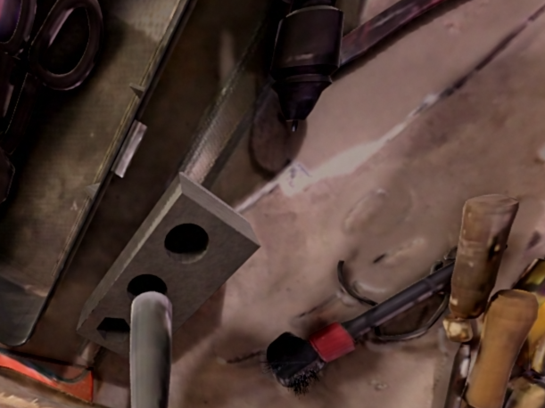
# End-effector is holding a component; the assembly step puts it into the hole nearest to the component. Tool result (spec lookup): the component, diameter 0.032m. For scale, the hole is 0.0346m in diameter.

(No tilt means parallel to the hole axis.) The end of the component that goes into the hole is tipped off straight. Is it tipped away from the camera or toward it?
toward
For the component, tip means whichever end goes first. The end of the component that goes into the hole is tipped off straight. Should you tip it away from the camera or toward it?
away
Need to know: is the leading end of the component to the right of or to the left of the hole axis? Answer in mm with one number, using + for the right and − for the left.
5
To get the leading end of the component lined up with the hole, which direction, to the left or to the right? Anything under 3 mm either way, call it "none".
left
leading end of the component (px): (152, 300)
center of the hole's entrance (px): (147, 291)
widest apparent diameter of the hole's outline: 40 px
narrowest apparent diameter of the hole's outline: 33 px
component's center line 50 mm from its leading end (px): (151, 346)
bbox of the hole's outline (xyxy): [126, 274, 167, 307]
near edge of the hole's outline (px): (147, 274)
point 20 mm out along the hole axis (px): (146, 305)
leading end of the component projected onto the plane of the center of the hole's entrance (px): (152, 291)
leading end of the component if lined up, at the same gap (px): (146, 300)
